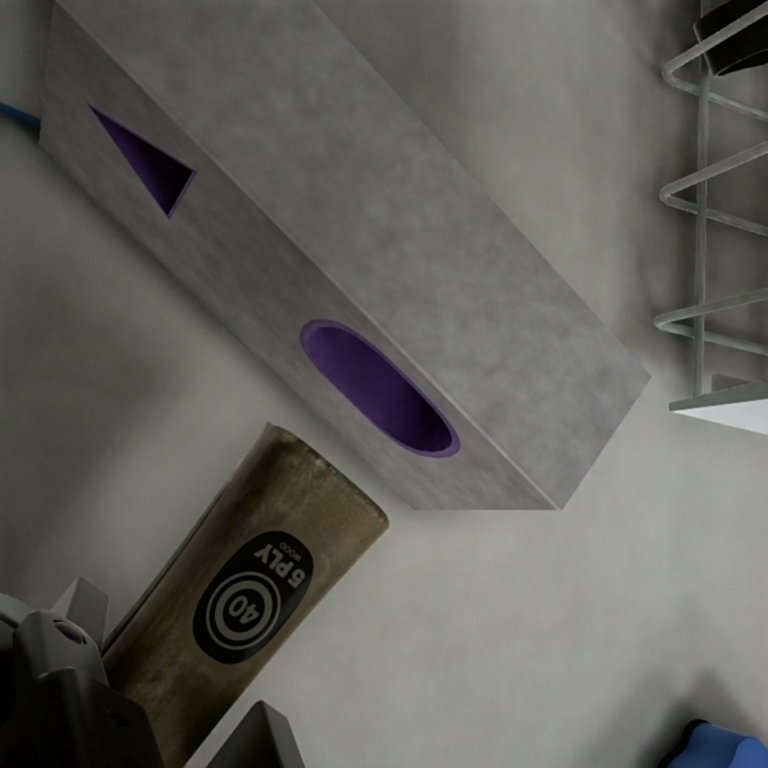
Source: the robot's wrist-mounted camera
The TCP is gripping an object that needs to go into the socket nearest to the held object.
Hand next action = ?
Swing the object's back end 6° toward the camera, pivoting on its leading end. Shift the object 3 mm left and 4 mm away from the camera. Then push it straight in.
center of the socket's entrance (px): (377, 392)
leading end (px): (329, 471)
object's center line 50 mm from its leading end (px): (163, 671)
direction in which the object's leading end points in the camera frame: [0.62, -0.74, 0.28]
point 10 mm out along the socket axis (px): (350, 424)
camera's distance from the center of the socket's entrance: 18.8 cm
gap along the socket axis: 22 mm
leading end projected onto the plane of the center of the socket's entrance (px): (392, 394)
